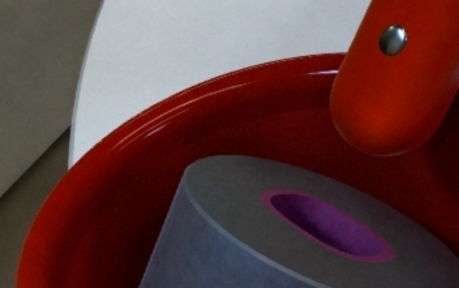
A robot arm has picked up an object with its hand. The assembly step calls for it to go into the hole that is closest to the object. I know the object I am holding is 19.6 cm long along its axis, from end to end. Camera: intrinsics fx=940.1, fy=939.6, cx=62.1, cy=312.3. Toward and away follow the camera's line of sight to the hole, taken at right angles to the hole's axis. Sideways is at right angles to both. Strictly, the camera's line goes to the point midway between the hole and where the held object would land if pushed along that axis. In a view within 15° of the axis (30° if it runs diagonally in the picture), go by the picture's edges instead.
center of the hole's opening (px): [326, 223]
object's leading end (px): [362, 150]
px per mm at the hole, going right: 5.9
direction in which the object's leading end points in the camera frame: [-0.28, 0.83, 0.49]
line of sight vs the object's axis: 76°
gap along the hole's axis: 14.6 mm
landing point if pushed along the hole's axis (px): [325, 227]
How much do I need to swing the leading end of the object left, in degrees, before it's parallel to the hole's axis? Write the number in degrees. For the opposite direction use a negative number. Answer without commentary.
0
